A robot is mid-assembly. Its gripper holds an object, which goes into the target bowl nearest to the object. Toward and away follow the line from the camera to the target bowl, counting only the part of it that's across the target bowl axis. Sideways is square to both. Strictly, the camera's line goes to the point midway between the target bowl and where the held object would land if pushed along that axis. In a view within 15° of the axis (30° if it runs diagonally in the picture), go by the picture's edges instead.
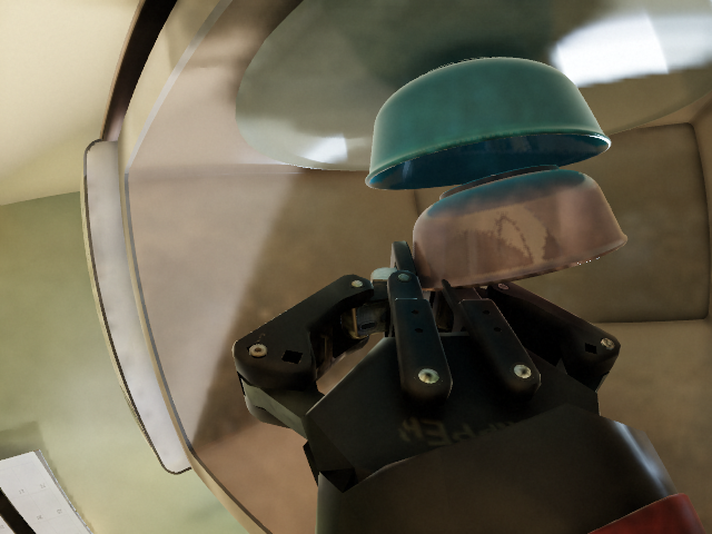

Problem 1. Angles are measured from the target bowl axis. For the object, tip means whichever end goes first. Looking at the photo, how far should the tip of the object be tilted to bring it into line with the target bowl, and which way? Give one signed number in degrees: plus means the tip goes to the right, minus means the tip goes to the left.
5°

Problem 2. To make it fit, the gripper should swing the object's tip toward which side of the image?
Right

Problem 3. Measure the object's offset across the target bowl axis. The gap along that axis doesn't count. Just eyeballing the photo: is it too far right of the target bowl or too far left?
It's too far right.

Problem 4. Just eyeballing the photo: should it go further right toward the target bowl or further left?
It should go further left.

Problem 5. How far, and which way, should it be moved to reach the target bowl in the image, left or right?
3 mm left

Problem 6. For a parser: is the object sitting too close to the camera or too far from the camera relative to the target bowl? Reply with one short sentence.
It is too far from the camera.

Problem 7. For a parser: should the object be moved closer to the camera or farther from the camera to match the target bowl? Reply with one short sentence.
It should be moved closer to the camera.
